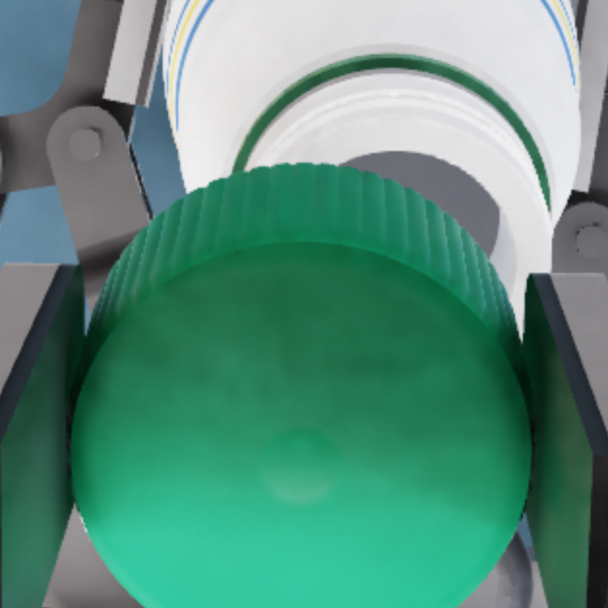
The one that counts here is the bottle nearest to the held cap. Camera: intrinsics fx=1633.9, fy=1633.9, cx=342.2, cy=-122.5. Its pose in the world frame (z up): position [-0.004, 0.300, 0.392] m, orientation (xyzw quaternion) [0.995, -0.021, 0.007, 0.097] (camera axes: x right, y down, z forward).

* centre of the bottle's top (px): (395, 265)
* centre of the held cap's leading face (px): (303, 366)
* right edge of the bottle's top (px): (554, 256)
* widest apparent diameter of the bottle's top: 317 px
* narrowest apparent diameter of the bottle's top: 293 px
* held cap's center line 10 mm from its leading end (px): (302, 419)
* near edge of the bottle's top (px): (387, 113)
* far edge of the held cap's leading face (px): (315, 561)
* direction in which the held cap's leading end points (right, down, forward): [-0.01, -0.19, 0.98]
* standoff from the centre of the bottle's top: 20 mm
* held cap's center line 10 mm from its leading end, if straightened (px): (303, 419)
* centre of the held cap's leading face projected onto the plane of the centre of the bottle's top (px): (304, 278)
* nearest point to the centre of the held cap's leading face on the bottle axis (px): (405, 351)

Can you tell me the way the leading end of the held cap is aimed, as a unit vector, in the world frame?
[0.01, 0.00, -1.00]

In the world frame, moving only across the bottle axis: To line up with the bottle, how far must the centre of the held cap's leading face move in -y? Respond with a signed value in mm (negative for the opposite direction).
-1

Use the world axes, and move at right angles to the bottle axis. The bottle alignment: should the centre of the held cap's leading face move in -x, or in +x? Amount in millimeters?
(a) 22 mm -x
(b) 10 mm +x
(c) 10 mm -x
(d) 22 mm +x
b

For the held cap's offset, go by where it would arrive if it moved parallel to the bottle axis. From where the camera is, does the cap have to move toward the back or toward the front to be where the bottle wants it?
front

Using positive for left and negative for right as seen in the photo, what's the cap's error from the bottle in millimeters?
+10 mm

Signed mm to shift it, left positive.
-10 mm

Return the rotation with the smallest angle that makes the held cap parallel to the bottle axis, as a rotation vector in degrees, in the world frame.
[0, 0, 0]
